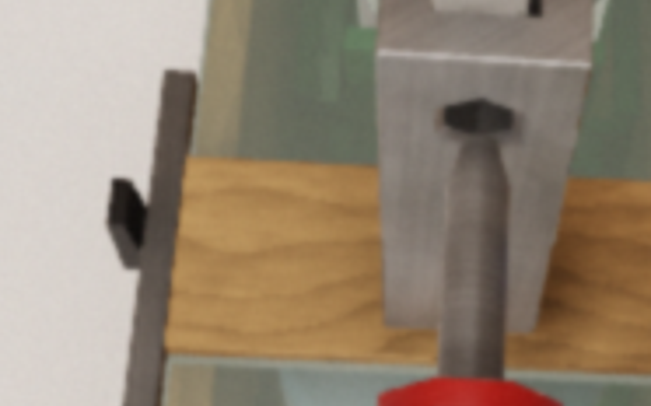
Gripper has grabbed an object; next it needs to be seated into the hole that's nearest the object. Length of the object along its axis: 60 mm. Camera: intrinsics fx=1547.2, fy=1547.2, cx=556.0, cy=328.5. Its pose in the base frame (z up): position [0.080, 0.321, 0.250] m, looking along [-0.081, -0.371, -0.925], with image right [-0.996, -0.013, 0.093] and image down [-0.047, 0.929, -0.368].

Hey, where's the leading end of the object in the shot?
(480, 140)
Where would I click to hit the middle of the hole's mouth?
(478, 123)
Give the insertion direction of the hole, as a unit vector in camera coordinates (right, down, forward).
[0.01, -0.93, 0.37]
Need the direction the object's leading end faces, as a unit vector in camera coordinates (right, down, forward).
[0.02, -0.92, 0.38]
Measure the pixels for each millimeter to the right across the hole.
10.1
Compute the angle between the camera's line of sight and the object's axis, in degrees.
60.7
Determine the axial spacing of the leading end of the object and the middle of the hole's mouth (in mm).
4.5
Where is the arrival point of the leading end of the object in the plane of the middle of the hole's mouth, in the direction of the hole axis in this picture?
(481, 99)
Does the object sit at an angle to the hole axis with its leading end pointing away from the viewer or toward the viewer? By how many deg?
0.7° away
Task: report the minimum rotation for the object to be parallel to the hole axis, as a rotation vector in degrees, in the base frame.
[-1, 0, 0]
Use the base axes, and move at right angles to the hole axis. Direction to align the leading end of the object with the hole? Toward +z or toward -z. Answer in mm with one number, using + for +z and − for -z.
-4.7
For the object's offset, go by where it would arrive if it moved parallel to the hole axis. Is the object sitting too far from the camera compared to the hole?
No
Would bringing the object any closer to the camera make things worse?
Yes
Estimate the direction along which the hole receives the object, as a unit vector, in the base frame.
[0.00, -1.00, 0.00]
